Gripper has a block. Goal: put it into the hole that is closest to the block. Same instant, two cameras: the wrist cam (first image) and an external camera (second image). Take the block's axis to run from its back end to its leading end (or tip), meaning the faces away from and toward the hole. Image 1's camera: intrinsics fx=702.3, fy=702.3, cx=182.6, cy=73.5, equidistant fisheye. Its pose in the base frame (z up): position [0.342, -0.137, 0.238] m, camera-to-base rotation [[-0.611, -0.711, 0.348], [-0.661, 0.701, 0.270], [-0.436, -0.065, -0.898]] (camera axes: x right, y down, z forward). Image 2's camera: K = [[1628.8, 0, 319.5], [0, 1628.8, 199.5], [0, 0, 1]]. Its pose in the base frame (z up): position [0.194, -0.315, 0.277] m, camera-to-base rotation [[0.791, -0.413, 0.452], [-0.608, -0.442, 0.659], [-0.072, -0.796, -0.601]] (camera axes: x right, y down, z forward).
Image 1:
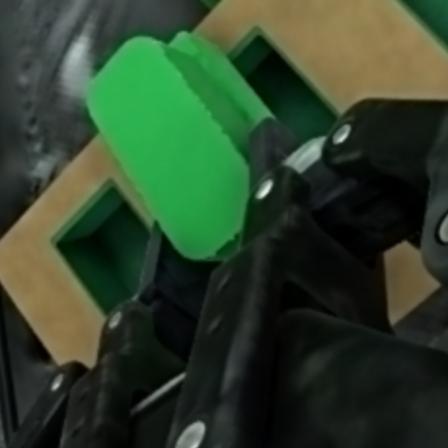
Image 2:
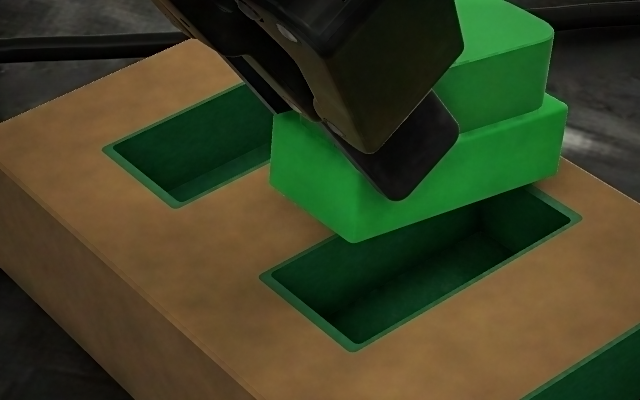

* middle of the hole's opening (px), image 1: (292, 150)
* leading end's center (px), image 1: (238, 157)
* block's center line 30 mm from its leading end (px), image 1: (178, 145)
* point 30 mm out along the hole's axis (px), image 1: (257, 154)
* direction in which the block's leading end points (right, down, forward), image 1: [0.55, 0.19, 0.81]
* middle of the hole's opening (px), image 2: (422, 247)
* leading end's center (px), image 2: (415, 178)
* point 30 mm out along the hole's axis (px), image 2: (417, 139)
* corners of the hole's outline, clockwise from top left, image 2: (268, 274), (479, 160), (573, 220), (357, 345)
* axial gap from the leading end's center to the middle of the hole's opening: 10.2 mm
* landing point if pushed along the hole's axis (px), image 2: (417, 213)
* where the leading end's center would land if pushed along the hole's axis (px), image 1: (250, 155)
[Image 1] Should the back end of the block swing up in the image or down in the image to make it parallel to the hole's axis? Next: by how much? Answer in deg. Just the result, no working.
down, 9 degrees
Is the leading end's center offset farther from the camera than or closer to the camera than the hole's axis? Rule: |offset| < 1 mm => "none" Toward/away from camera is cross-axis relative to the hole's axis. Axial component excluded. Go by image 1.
farther
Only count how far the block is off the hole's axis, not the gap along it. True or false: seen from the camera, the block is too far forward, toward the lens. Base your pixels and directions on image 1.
False
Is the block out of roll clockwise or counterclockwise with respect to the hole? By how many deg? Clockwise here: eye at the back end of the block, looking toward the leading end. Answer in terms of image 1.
0 degrees
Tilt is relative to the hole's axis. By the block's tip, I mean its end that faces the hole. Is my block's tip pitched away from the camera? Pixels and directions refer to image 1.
No.
